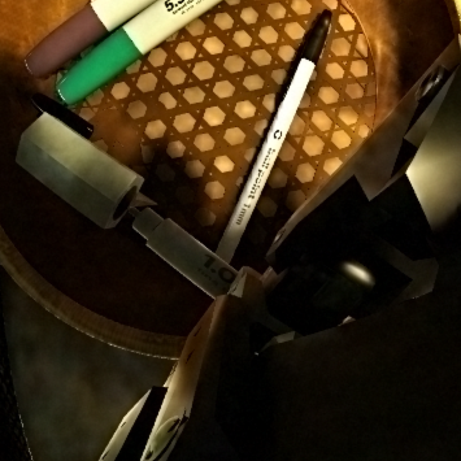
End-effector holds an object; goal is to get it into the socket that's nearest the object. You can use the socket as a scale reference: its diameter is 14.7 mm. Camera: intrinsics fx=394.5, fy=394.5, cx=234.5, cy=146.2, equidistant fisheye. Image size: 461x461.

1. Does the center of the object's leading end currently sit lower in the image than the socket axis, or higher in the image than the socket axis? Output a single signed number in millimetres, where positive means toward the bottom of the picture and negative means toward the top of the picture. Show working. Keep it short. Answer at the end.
Leading end at (130, 208), socket at (125, 203)
Gap along the axis ≈ 1.9 mm
Pushed straight in, it lands at (125, 205)
Its miss has a component of 1.2 px toward the bottom of the picture
Scale that way ≈ 2.83 px/mm
Offset = 1.2 / 2.83 = 0.4 mm
=> 0.4

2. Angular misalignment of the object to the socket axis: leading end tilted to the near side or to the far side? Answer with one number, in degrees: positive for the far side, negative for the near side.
8

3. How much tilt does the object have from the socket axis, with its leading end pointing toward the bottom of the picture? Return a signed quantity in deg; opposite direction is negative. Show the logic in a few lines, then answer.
Leading end at (130, 208)
30 mm back along its center line: (195, 263)
If it were straight, that would be at (201, 255)
The difference has a component of 10.0 px toward the bottom of the picture
At about 2.91 px/mm, that's 10.0 / 2.91 = 3.4 mm
Its tail end leans asin(3.4 / 30) = 7° that way, so its leading end points toward the top of the picture
=> -7

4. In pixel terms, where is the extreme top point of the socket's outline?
(136, 185)

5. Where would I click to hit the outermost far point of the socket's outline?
(128, 205)

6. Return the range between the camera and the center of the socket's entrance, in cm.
13.9 cm

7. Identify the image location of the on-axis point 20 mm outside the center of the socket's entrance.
(172, 235)

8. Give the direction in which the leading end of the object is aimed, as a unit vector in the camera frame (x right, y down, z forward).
[-0.79, -0.58, 0.22]

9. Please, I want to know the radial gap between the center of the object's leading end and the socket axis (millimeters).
2.4 mm
